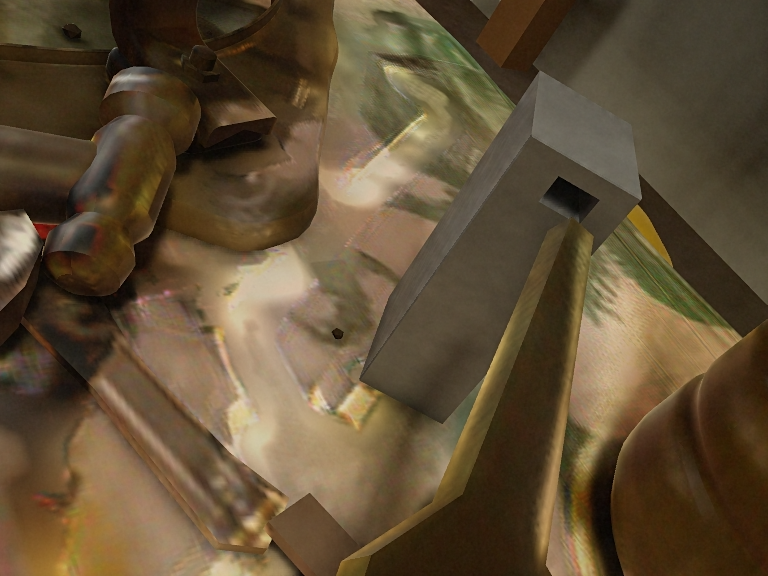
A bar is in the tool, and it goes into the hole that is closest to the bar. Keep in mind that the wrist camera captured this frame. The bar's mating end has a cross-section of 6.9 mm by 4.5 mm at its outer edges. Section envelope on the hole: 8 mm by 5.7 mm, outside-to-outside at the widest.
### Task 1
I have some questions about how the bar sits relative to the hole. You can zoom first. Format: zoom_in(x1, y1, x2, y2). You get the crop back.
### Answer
zoom_in(398, 30, 768, 400)
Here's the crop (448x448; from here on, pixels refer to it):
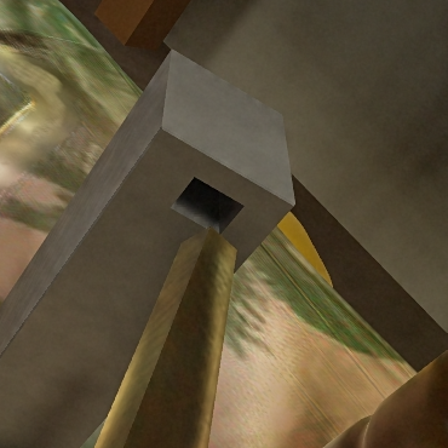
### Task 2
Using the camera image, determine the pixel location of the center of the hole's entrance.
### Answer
(207, 206)
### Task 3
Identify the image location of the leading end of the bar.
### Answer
(209, 245)
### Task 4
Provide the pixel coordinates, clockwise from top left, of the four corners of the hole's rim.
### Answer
(194, 176), (244, 205), (219, 235), (170, 207)
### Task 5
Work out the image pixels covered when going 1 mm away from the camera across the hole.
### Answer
6.5
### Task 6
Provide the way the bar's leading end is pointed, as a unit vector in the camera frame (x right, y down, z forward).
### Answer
[0.34, -0.66, 0.67]
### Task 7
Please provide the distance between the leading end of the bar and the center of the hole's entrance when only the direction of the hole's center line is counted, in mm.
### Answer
15.2
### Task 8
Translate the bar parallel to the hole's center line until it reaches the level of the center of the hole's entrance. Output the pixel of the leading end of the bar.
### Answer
(210, 187)
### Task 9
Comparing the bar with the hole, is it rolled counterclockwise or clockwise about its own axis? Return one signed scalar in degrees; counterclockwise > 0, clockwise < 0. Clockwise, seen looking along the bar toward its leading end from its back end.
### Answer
-16
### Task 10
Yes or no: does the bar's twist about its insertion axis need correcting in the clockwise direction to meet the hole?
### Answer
No
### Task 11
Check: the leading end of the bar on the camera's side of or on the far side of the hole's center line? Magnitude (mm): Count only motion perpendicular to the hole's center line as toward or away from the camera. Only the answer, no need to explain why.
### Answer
3.0 mm to the camera's side
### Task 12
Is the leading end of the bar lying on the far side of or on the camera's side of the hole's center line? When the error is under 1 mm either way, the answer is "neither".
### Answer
camera's side
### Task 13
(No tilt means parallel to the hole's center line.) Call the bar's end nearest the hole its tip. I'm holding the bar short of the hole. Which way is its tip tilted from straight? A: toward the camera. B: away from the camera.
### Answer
A
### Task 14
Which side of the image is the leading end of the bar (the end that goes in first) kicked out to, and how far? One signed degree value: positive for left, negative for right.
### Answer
-8°
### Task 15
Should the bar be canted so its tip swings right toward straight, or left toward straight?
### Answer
Left
